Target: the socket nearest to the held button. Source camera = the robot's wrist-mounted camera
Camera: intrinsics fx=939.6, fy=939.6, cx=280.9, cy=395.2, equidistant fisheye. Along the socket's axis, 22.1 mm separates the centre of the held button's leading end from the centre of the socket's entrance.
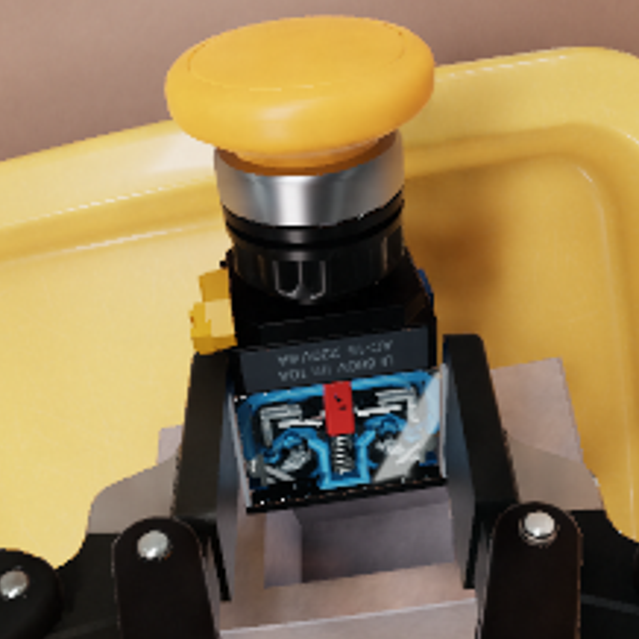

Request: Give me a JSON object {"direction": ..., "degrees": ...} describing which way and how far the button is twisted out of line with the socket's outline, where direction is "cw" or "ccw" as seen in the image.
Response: {"direction": "ccw", "degrees": 8}
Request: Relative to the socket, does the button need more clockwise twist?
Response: Yes.
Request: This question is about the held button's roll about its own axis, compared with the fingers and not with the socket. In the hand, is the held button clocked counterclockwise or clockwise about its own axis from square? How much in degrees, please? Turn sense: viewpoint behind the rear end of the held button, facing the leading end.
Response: 6° counterclockwise
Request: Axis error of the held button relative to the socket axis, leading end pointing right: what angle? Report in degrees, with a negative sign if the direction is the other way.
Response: -13
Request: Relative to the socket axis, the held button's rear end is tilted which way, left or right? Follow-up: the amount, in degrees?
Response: 13° right
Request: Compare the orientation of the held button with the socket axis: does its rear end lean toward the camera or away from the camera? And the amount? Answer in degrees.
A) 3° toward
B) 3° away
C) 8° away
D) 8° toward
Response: C
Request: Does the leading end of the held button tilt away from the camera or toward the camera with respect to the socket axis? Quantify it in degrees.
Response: 8° toward
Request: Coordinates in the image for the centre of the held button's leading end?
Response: (337, 448)
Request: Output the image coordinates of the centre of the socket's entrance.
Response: (355, 510)
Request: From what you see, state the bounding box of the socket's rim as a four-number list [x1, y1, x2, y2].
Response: [264, 434, 454, 588]
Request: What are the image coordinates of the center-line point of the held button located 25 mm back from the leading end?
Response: (327, 341)
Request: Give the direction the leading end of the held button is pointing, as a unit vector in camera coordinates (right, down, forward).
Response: [0.11, 0.76, 0.64]
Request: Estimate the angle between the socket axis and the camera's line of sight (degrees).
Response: 34
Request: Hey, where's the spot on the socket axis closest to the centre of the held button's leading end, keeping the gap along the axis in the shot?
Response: (328, 450)
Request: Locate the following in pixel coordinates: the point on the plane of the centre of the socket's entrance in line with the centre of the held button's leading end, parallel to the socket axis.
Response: (363, 508)
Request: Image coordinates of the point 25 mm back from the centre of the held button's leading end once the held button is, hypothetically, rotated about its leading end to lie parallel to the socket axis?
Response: (301, 364)
